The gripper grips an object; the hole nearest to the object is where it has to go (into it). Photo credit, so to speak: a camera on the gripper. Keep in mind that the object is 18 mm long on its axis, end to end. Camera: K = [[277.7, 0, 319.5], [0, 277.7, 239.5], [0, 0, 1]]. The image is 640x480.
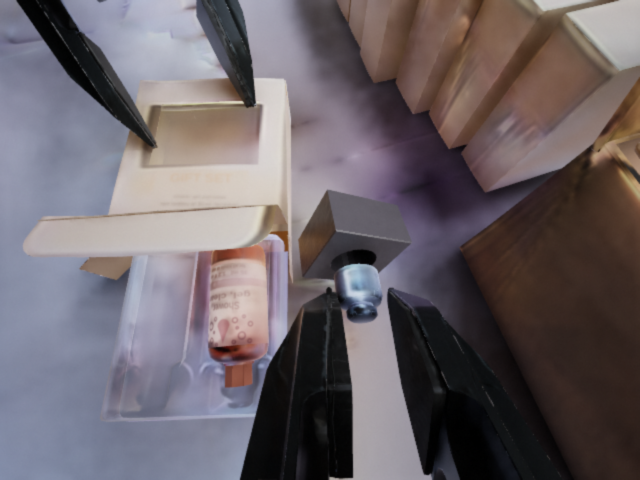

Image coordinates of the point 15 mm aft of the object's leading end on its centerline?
(361, 310)
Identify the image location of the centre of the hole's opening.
(353, 262)
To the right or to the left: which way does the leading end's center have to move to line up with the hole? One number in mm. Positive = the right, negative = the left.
0.3
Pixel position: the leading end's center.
(355, 274)
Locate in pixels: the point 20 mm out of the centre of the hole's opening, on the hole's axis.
(364, 307)
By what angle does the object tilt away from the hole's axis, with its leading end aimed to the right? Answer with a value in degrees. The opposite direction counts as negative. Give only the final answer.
4
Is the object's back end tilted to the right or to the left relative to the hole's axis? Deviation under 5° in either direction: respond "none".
none
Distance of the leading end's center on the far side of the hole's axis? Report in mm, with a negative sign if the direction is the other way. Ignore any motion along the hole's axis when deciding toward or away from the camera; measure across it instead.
-0.9
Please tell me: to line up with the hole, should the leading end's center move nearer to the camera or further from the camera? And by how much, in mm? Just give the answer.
further, 0.9 mm
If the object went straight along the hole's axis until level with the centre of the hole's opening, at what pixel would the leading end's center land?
(352, 261)
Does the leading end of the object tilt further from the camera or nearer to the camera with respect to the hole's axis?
further
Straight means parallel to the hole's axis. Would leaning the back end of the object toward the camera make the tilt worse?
Yes
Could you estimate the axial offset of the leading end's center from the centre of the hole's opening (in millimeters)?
6.4 mm
